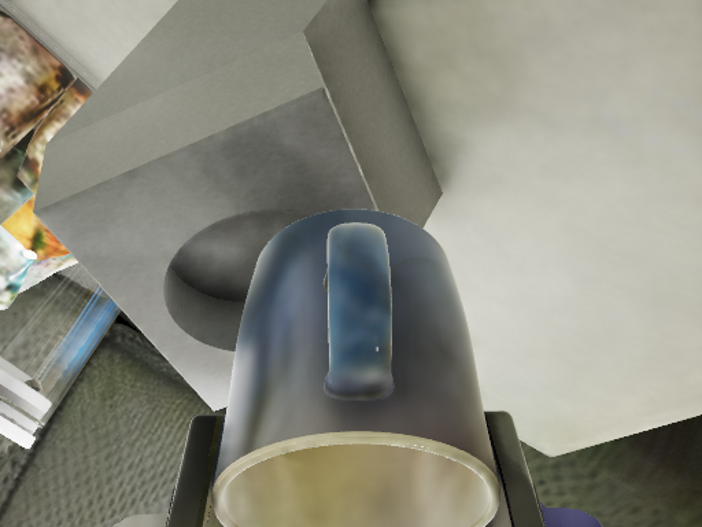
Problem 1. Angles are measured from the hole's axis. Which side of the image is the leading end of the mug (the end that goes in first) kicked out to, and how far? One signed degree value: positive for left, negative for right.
-12°
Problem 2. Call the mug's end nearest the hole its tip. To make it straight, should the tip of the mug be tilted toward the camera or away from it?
The tip should be tilted 3° away from the camera.
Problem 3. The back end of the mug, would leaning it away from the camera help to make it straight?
No
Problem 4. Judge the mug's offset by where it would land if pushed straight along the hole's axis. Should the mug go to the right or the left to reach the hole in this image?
The left
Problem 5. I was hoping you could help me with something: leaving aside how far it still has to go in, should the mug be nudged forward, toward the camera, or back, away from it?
back
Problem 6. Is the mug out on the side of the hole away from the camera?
No
